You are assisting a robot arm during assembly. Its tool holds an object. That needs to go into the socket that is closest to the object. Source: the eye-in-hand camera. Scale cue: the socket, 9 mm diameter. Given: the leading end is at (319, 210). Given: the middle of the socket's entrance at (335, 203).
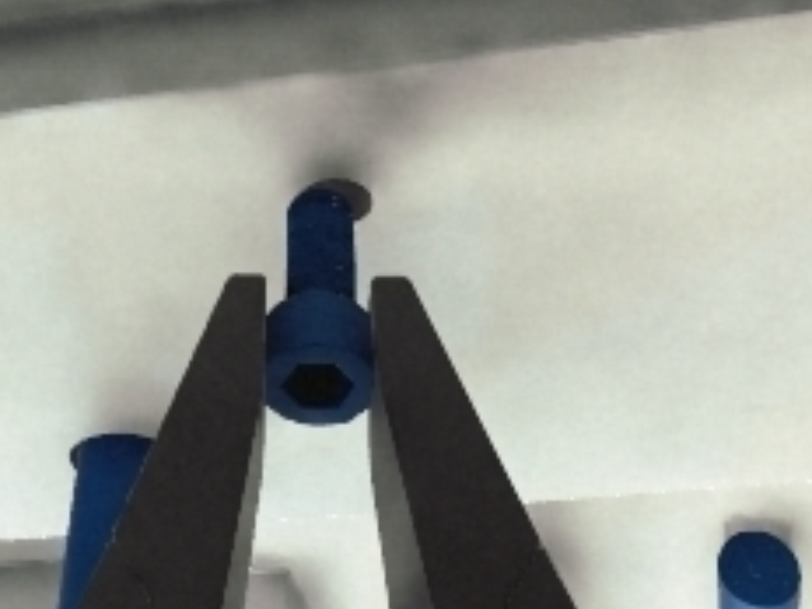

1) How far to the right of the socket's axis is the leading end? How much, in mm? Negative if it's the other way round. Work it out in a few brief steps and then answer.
Leading end at (319, 210), socket at (335, 203)
Gap along the axis ≈ 1.5 mm
Pushed straight in, it lands at (319, 201)
Its miss has a component of 15.4 px left
Scale that way ≈ 8.22 px/mm
Offset = 15.4 / 8.22 = 1.9 mm
Answer: -1.9
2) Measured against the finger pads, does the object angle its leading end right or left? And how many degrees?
Right, 2°
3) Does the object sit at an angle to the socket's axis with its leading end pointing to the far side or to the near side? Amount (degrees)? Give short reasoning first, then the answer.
Leading end at (319, 210)
20 mm back along its center line: (318, 330)
If it were straight, that would be at (320, 354)
The difference has a component of 20.6 px to the near side
At about 5.0 px/mm, that's 20.6 / 5.0 = 4.1 mm
Its back end leans asin(4.1 / 20) = 12° that way, so its leading end points to the far side
Answer: Far side, 12°
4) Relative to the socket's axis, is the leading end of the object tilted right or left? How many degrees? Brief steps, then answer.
Leading end at (319, 210)
20 mm back along its center line: (318, 330)
If it were straight, that would be at (320, 354)
The difference has a component of 1.1 px left
At about 9.12 px/mm, that's 1.1 / 9.12 = 0.1 mm
Its back end leans asin(0.1 / 20) = 0° that way
Answer: 0°
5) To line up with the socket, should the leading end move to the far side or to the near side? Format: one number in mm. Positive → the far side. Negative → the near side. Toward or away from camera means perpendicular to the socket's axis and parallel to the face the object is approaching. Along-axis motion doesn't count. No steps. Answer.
0.4
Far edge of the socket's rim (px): (335, 226)
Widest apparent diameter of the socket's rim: 74 px
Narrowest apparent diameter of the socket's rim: 46 px
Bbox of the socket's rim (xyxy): [298, 179, 372, 226]
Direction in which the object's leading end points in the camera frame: [0.04, -0.56, 0.83]
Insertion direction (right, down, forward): [0.03, -0.72, 0.70]
